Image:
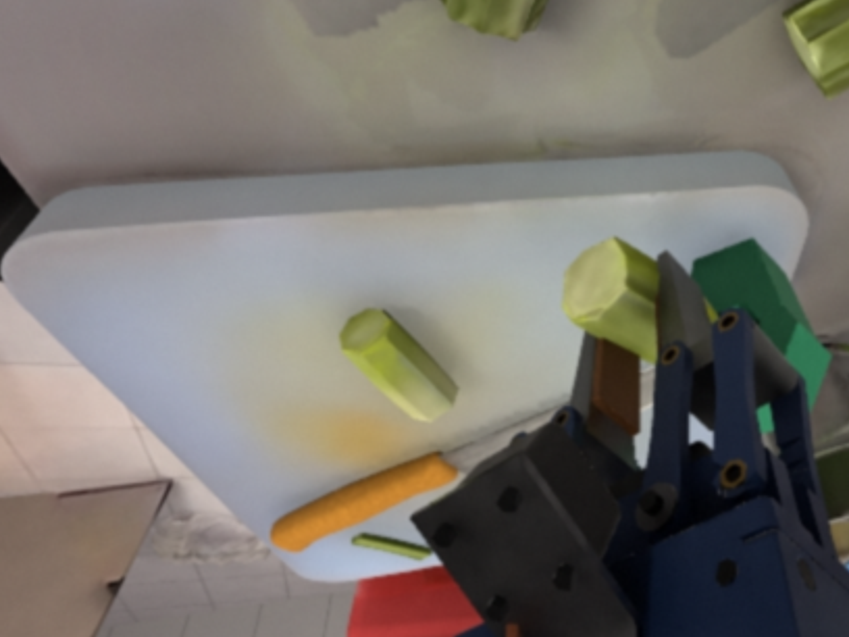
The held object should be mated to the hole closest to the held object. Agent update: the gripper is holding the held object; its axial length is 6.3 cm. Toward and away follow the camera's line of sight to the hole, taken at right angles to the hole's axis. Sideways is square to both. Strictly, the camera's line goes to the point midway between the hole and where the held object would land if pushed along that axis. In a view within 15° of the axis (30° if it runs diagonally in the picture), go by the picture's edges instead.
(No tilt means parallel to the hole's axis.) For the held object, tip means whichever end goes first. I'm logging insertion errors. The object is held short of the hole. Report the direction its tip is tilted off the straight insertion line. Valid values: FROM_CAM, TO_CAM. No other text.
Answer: FROM_CAM
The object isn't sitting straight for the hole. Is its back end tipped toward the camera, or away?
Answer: Toward
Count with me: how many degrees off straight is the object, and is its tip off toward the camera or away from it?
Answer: 6 degrees, away from the camera.
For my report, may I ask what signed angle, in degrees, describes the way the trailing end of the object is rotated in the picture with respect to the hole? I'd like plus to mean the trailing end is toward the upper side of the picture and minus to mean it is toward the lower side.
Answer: -3°
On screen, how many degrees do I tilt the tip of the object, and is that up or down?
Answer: 3°, down
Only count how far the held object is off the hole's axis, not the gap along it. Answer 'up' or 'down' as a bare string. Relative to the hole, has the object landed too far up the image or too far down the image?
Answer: down
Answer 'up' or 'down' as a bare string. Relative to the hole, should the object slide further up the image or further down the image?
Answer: up
